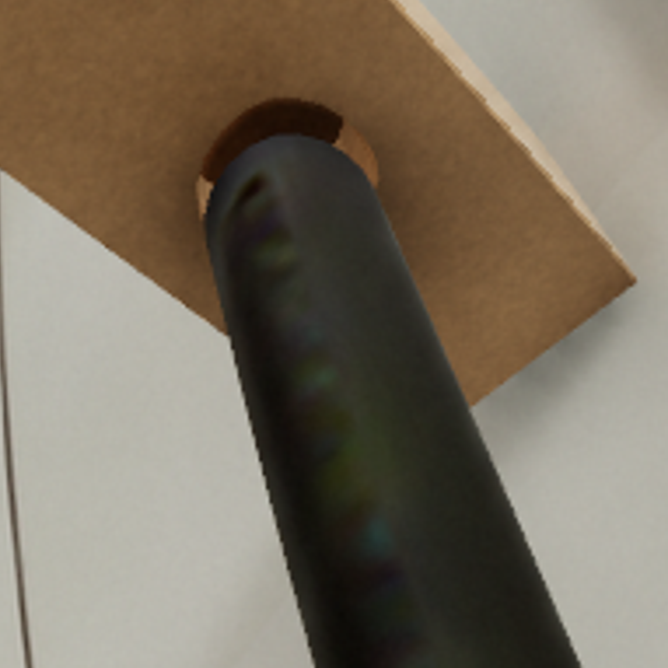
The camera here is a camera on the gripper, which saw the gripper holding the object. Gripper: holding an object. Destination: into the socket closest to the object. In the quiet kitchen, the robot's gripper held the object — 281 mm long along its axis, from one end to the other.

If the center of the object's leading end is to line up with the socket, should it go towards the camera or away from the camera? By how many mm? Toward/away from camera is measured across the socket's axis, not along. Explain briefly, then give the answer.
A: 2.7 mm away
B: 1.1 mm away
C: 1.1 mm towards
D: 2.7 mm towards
Leading end at (287, 212), socket at (284, 182)
Gap along the axis ≈ 1.1 mm
Pushed straight in, it lands at (284, 206)
Its miss has a component of 21.8 px away from the camera
Scale that way ≈ 8.09 px/mm
Offset = 21.8 / 8.09 = 2.7 mm
Answer: D

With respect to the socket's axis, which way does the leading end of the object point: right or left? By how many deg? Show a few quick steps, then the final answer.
Leading end at (287, 212)
30 mm back along its center line: (354, 411)
If it were straight, that would be at (363, 408)
The difference has a component of 9.8 px left
At about 12.07 px/mm, that's 9.8 / 12.07 = 0.8 mm
Its rear end leans asin(0.8 / 30) = 2° that way, so its leading end points right
Answer: Right, 2°

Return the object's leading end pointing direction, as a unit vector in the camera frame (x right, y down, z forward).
[-0.30, -0.72, 0.63]

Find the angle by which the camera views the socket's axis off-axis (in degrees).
34°
